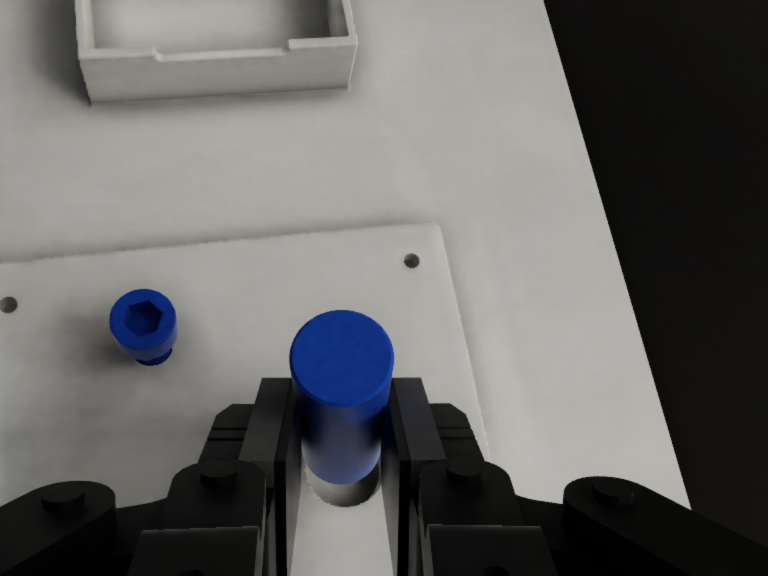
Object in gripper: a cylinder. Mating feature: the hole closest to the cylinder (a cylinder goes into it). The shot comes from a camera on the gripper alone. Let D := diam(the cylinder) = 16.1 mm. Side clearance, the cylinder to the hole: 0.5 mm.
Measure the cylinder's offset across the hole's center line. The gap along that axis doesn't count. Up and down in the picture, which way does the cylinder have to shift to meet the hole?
Down
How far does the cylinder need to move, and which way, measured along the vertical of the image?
2.2 mm toward the bottom
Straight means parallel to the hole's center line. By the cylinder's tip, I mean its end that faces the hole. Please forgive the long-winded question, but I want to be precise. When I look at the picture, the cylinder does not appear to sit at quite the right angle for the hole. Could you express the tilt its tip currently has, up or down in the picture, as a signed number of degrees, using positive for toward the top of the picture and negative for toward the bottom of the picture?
-5.2°
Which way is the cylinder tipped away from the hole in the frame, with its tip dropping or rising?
dropping
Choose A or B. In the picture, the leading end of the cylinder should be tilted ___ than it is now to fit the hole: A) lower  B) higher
B
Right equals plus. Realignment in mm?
2.0 mm
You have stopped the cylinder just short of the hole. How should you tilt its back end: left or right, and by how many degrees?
Right, 6.6°
